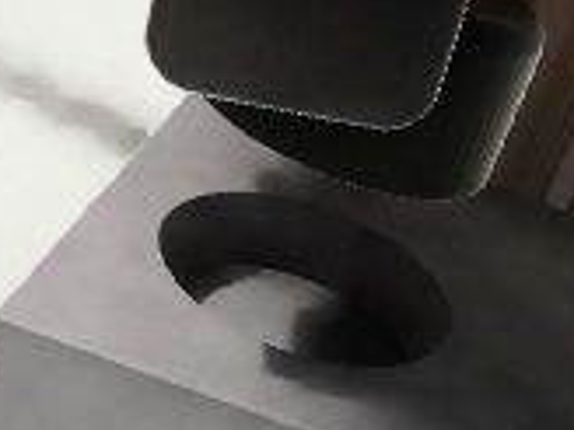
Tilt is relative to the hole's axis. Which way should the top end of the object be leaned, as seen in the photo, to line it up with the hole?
Left
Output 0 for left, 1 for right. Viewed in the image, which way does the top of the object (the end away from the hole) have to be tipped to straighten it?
0
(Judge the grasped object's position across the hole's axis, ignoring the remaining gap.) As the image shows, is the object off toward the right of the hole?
No
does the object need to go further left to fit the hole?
no
